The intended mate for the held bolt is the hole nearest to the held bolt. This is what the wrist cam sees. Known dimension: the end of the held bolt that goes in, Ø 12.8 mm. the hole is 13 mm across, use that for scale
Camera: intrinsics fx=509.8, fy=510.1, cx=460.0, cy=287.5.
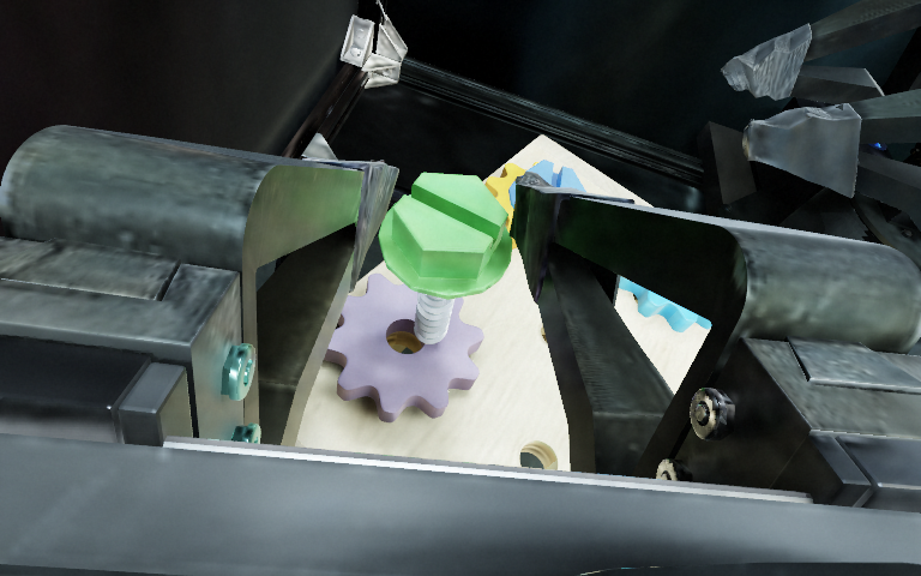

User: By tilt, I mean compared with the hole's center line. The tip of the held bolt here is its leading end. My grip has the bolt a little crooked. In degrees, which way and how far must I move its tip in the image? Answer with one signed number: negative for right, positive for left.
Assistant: 5°
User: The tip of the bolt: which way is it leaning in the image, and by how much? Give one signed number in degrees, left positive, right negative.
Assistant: -5°
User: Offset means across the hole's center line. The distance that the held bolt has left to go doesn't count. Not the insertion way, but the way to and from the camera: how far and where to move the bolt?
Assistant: 3 mm closer to the camera
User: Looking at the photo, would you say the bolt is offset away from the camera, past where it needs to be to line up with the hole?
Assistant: Yes
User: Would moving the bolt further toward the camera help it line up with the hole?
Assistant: Yes
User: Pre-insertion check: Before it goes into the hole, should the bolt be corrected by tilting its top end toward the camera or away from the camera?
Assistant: Its top end should be tilted 5° away from the camera.
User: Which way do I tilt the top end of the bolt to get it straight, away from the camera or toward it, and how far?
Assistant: Away from the camera, 5 degrees
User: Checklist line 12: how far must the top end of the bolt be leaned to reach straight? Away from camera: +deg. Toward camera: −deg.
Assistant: 5°
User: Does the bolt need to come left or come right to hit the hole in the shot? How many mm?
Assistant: Left, 7 mm
